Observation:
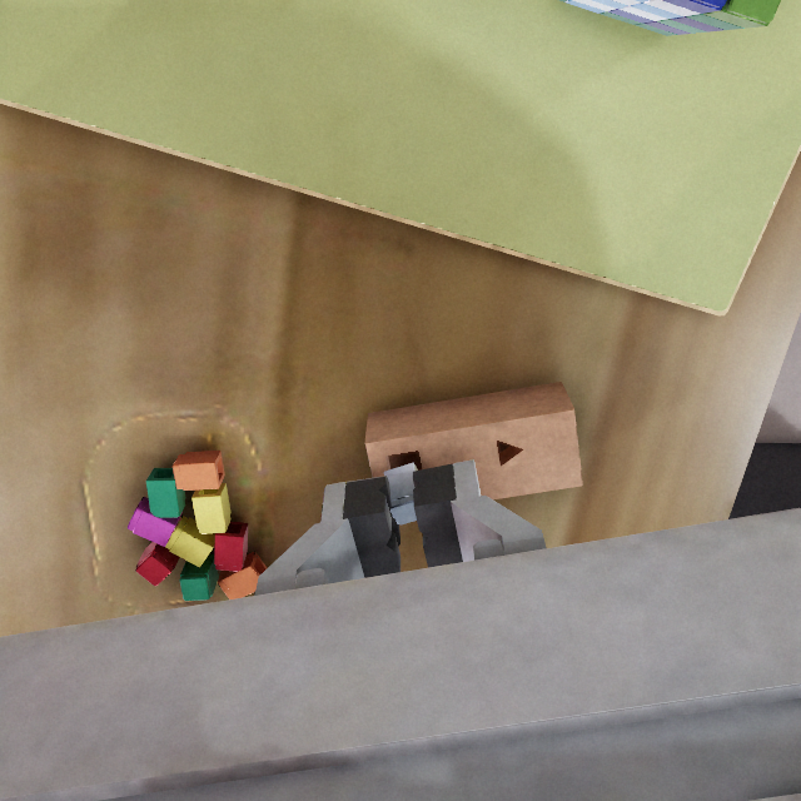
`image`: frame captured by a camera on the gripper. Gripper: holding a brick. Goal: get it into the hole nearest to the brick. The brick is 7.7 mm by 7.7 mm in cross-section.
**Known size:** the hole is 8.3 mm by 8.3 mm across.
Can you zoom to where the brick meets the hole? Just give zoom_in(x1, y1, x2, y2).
zoom_in(330, 430, 460, 560)
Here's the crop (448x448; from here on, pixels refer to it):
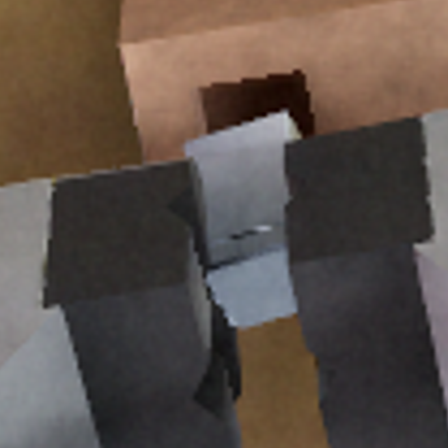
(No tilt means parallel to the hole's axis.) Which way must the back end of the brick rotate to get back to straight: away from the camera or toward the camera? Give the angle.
Toward the camera, 23°
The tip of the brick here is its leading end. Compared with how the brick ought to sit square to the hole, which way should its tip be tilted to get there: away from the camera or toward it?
Away from the camera
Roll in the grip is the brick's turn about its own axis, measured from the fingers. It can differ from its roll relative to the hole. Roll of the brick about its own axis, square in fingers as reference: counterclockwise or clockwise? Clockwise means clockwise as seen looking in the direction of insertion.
Counterclockwise
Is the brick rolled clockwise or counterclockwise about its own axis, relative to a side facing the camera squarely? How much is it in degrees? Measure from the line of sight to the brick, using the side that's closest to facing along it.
Counterclockwise, 18°
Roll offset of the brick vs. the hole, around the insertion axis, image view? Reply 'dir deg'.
ccw 12
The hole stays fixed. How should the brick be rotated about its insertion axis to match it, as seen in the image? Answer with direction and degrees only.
clockwise 12 degrees
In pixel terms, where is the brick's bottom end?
(254, 157)
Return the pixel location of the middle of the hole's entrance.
(256, 131)
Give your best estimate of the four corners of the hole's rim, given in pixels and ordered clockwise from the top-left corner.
(188, 88), (303, 70), (323, 174), (209, 192)
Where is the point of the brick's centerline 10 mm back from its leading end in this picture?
(264, 272)
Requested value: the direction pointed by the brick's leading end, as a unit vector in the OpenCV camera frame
[-0.07, -0.71, 0.71]
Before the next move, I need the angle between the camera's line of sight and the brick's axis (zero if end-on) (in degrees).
50°
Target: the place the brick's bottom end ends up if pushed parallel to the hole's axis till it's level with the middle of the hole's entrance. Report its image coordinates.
(254, 132)
